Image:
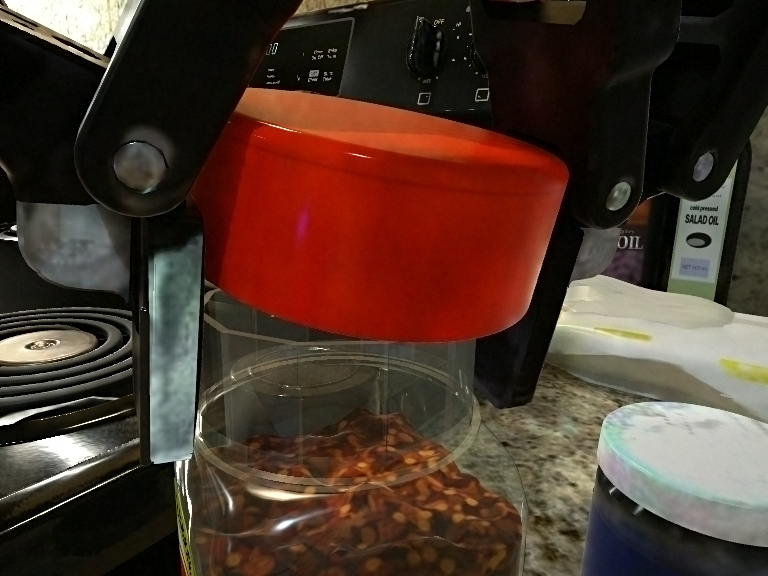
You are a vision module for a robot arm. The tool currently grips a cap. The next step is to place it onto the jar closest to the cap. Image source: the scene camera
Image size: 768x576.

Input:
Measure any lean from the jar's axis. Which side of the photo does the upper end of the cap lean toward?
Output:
The right.

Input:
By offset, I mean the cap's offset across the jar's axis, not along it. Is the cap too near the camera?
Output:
Yes

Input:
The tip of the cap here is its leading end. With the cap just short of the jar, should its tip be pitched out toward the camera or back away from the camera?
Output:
Out toward the camera

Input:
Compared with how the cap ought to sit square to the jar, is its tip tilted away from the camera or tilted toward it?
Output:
Away from the camera

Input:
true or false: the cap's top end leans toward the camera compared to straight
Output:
true

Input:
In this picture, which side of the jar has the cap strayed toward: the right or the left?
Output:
It has strayed toward the right.

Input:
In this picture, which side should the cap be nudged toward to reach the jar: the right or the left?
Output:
It should be nudged toward the left.
